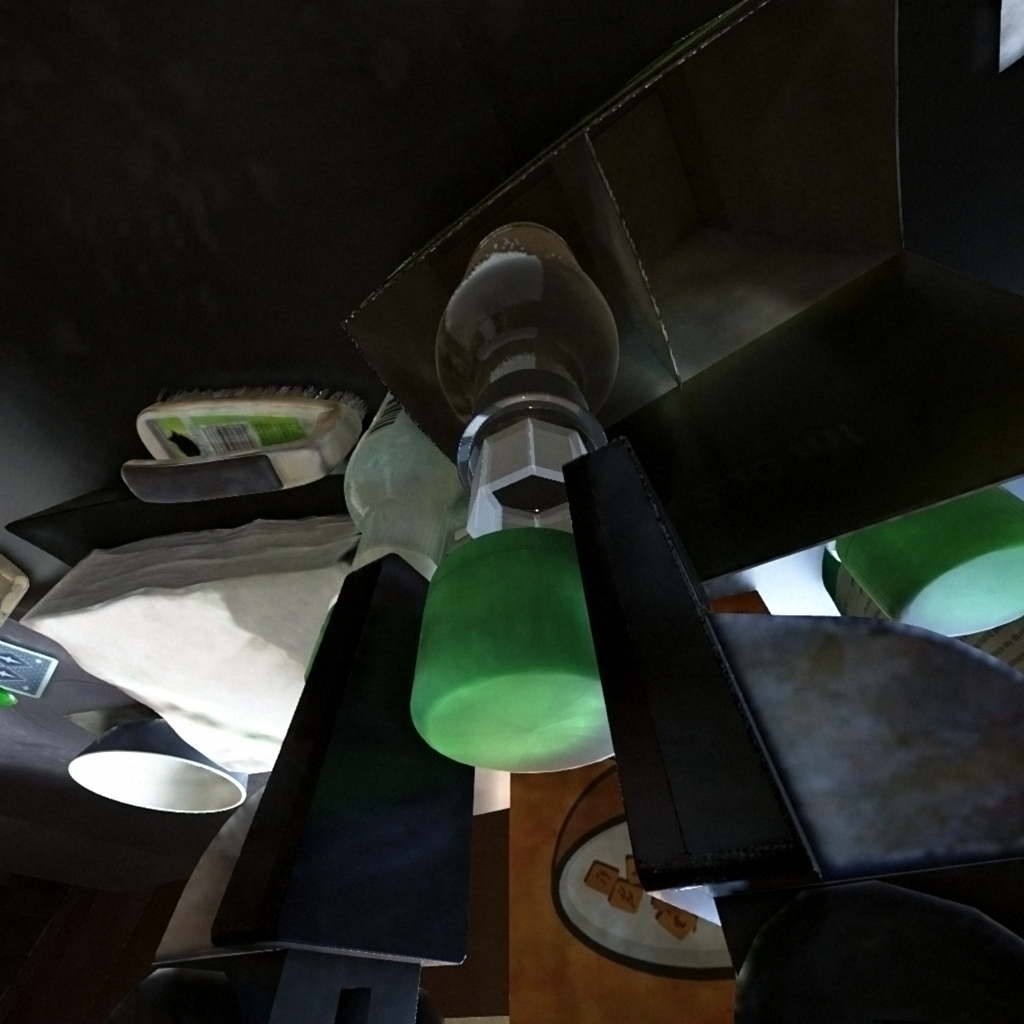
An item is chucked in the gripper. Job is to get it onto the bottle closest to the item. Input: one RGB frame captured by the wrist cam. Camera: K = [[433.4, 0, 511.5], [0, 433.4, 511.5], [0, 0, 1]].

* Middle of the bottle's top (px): (536, 525)
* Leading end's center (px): (526, 598)
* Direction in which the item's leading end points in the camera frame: [-0.01, -0.63, 0.77]
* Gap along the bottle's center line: 10.6 mm
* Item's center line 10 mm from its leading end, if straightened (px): (529, 667)
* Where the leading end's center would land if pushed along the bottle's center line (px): (524, 544)
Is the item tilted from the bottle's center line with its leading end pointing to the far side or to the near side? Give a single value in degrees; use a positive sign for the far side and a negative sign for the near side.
-1
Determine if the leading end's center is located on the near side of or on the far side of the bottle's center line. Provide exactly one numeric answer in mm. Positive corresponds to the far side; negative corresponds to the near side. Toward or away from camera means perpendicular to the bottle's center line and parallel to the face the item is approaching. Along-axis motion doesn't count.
3.6
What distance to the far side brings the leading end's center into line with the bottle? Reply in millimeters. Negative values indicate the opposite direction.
-3.6
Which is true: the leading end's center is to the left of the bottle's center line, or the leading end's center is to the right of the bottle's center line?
Left
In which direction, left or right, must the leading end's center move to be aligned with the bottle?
Right
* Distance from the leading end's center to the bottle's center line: 4.1 mm
